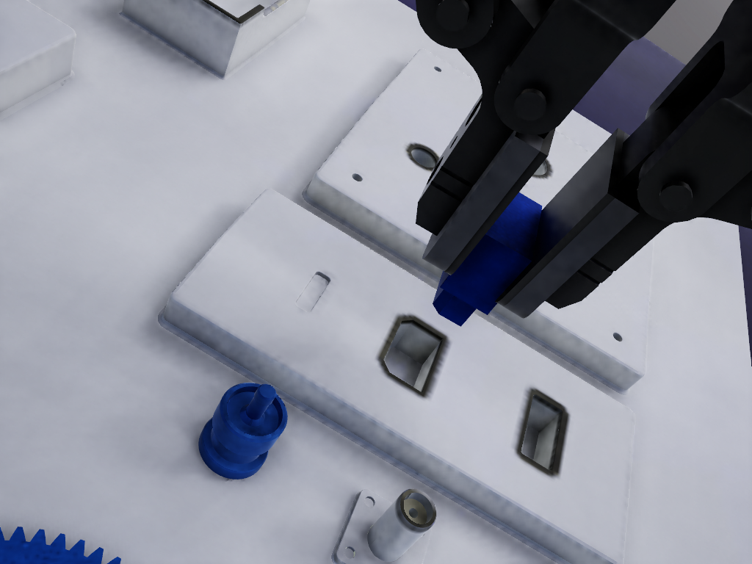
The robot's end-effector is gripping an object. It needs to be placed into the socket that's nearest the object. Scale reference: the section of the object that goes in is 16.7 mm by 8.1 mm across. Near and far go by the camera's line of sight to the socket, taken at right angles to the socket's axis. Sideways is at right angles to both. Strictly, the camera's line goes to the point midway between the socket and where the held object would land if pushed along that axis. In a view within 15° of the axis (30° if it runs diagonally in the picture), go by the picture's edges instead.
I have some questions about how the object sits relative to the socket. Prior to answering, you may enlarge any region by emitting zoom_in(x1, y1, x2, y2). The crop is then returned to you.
zoom_in(300, 140, 600, 440)
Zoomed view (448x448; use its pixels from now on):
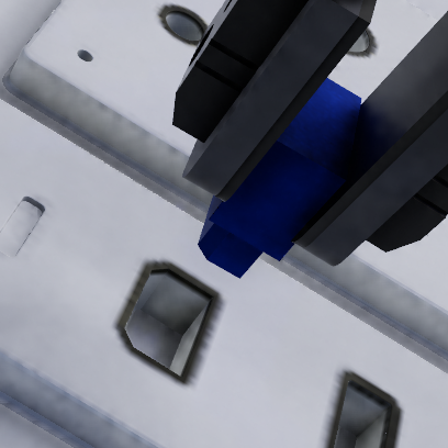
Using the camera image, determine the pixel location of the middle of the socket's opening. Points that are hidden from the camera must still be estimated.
(168, 316)
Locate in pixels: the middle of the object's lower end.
(227, 231)
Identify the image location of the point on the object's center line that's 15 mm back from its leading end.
(278, 167)
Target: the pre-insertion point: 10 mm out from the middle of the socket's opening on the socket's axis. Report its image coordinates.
(197, 279)
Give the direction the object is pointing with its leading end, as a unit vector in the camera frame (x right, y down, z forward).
[-0.42, 0.63, 0.65]
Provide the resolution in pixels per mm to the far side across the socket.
4.2
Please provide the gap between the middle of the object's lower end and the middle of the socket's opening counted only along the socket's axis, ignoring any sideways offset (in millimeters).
19
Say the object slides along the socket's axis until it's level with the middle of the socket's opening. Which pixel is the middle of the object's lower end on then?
(171, 305)
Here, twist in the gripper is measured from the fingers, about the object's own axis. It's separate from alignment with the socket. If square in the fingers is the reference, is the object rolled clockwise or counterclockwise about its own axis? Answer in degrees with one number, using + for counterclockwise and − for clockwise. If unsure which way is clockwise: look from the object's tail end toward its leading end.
0.9
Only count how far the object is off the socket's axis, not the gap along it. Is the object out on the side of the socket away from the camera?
Yes
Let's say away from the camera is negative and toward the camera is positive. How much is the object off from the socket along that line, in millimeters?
-2 mm
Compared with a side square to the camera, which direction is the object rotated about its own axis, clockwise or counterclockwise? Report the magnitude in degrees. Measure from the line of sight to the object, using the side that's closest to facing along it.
14.0 degrees counterclockwise
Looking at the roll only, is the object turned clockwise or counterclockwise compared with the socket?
counterclockwise
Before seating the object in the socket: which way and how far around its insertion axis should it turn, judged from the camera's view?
clockwise 3.9°
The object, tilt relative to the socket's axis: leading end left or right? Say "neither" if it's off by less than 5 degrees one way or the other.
neither
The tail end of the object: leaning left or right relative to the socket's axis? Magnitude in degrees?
0.6 degrees right
